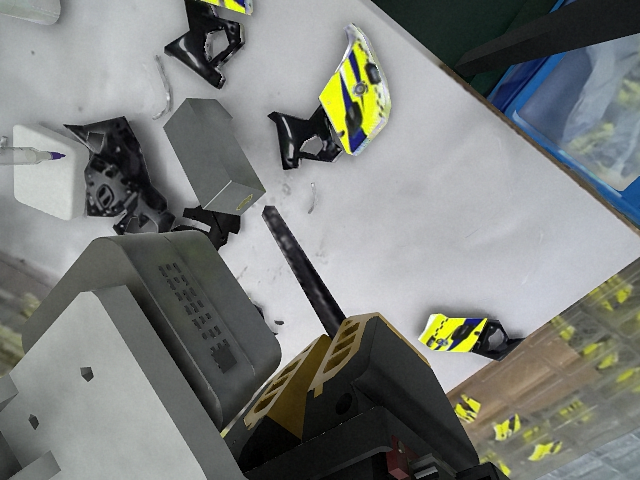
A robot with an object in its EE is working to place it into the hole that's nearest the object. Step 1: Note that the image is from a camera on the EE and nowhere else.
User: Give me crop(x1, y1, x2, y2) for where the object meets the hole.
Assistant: crop(200, 150, 300, 250)
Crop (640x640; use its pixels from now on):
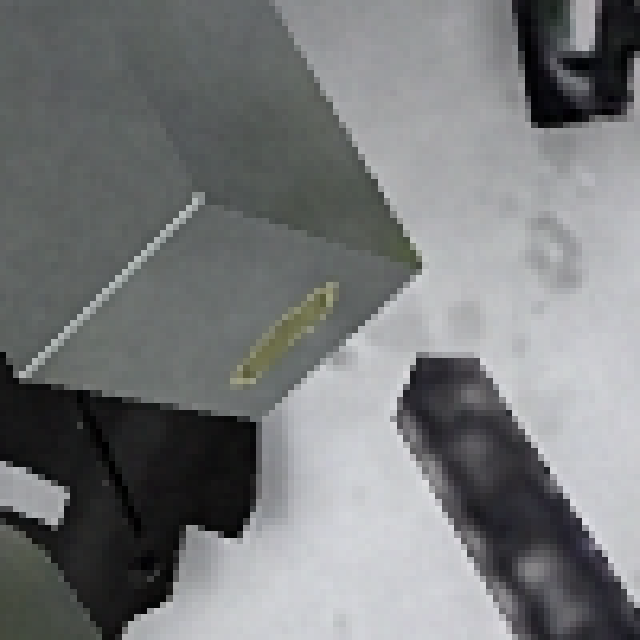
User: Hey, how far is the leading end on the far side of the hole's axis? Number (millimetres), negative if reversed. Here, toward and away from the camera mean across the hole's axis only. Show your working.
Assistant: Leading end at (414, 359), hole at (284, 335)
Gap along the axis ≈ 7.9 mm
Pushed straight in, it lands at (377, 295)
Its miss has a component of 7.0 px farther from the camera
Scale that way ≈ 5.34 px/mm
Offset = 7.0 / 5.34 = 1.3 mm
Answer: 1.3
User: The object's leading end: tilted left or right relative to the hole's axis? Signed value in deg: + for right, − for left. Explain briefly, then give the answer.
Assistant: Leading end at (414, 359)
20 mm back along its center line: (516, 528)
If it were straight, that would be at (510, 530)
The difference has a component of 6.5 px right
At about 10.92 px/mm, that's 6.5 / 10.92 = 0.6 mm
Its back end leans asin(0.6 / 20) = 2° that way, so its leading end points left
Answer: -2
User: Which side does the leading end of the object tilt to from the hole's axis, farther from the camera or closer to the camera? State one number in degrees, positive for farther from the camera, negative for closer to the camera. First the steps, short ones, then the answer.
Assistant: If it were straight, the object would be seen about 62° from end-on
It's seen about 63° from end-on
Its back end leans 63 - 62 = 1° farther from the camera, so its leading end points closer to the camera
Answer: -1
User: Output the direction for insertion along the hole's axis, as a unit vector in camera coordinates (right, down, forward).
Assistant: [-0.50, -0.82, 0.29]
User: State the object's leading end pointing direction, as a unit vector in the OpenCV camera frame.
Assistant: [-0.52, -0.81, 0.28]
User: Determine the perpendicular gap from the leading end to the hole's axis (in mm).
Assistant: 9.6 mm
